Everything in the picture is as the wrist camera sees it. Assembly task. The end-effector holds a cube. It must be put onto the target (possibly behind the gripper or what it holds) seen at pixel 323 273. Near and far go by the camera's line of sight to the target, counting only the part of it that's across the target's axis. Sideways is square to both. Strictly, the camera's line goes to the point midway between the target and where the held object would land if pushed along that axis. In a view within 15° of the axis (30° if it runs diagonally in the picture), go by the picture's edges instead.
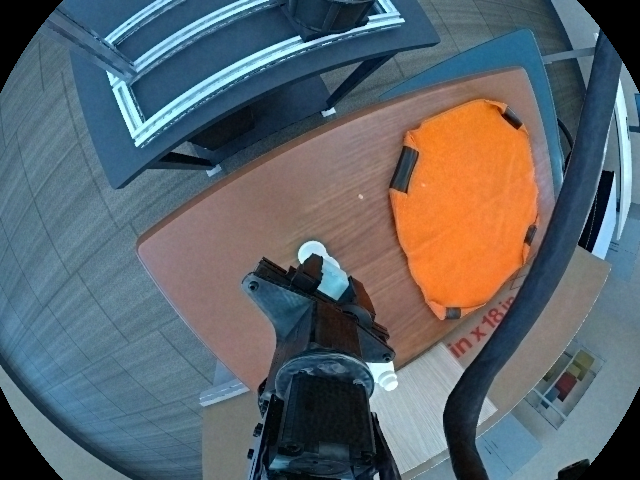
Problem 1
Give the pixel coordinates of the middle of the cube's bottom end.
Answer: (325, 276)
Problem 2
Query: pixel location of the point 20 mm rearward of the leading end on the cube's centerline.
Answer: (325, 286)
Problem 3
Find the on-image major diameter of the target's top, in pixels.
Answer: 36 px
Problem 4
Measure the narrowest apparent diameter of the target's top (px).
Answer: 32 px
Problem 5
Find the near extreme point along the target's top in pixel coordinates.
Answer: (314, 258)
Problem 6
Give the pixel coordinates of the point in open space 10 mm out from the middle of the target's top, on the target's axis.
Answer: (326, 278)
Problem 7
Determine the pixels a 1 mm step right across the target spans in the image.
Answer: 1.2
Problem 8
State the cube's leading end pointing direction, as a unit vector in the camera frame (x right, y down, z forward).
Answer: [-0.01, -0.22, 0.98]
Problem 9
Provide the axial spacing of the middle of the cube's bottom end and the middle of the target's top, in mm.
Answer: 6 mm
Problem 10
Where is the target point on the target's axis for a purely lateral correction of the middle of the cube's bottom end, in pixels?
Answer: (325, 276)
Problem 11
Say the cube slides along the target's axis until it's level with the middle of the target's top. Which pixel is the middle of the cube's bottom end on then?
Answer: (323, 273)
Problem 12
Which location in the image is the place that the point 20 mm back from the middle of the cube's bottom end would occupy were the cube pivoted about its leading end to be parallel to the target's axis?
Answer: (331, 287)
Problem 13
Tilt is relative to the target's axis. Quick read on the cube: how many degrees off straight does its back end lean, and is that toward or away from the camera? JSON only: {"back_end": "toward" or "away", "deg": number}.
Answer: {"back_end": "toward", "deg": 8}
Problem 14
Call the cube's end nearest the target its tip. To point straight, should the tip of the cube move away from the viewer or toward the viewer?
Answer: toward
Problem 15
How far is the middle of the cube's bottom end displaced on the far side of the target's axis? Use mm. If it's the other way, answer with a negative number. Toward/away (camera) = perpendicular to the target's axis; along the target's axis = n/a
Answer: 0
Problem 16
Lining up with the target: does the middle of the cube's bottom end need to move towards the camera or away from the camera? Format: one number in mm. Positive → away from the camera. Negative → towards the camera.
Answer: 0
